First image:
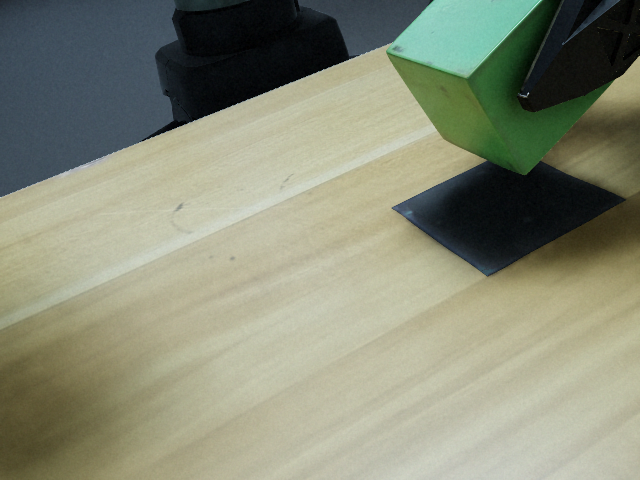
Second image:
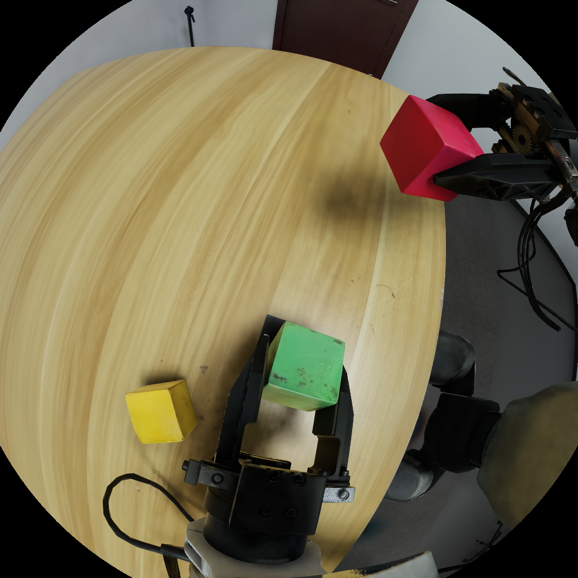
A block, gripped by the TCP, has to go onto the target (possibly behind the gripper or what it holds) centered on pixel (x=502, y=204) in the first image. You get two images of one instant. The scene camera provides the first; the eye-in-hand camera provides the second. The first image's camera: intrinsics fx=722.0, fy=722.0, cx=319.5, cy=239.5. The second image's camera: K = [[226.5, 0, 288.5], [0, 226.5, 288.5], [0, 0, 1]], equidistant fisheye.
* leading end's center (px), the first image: (524, 112)
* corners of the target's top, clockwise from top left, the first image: (387, 208), (512, 147), (627, 199), (489, 277)
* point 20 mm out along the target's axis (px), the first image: (500, 148)
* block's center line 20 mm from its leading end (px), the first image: (498, 64)
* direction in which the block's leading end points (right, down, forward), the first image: [0.56, 0.58, 0.60]
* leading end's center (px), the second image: (289, 378)
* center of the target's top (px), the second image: (285, 355)
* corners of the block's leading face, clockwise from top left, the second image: (269, 344), (319, 361), (309, 412), (253, 396)
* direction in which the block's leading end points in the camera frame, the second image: [-0.30, 0.58, 0.76]
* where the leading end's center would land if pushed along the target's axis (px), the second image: (285, 373)
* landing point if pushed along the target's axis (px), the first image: (526, 182)
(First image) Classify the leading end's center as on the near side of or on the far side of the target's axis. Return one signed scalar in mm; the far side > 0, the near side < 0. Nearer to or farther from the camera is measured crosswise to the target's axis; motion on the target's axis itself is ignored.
12.3
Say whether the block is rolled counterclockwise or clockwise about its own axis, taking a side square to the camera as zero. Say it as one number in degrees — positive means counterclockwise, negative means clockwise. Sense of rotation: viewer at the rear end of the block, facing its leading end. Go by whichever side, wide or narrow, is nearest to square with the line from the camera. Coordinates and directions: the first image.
27
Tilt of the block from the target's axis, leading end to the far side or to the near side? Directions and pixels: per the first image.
far side
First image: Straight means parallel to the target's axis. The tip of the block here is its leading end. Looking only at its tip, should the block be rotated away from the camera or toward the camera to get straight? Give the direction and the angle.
Toward the camera, 15°
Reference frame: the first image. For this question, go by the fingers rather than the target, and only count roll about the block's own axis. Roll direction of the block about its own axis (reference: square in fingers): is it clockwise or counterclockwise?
clockwise
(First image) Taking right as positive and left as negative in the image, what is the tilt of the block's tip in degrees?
21°
